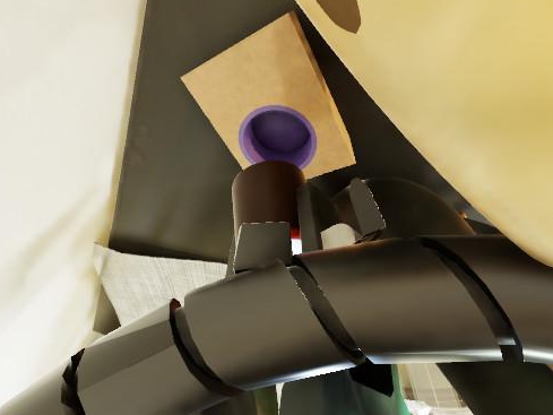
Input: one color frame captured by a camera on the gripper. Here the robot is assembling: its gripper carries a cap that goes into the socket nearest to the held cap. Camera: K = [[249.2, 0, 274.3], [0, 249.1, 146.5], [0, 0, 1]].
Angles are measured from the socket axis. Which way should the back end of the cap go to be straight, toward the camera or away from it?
Toward the camera, by 7°.
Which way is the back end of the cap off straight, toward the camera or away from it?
Away from the camera, by 7°.
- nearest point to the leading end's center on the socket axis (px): (267, 174)
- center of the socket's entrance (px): (276, 143)
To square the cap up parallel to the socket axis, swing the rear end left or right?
left
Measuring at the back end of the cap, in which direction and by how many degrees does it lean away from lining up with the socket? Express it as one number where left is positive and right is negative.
-19°
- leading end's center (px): (269, 186)
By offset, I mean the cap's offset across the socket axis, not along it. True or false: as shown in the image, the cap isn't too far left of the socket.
True
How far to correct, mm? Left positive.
2.2 mm
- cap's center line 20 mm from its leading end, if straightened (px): (262, 214)
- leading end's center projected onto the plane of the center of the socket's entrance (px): (277, 153)
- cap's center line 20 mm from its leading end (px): (275, 219)
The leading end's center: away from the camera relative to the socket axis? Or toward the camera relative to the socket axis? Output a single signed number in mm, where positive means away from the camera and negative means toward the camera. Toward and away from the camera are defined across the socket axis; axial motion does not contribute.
7.1
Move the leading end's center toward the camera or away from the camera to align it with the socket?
toward
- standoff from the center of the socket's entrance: 33.4 mm
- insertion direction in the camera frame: [0.14, -0.50, 0.86]
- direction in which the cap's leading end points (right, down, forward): [-0.16, -0.65, 0.74]
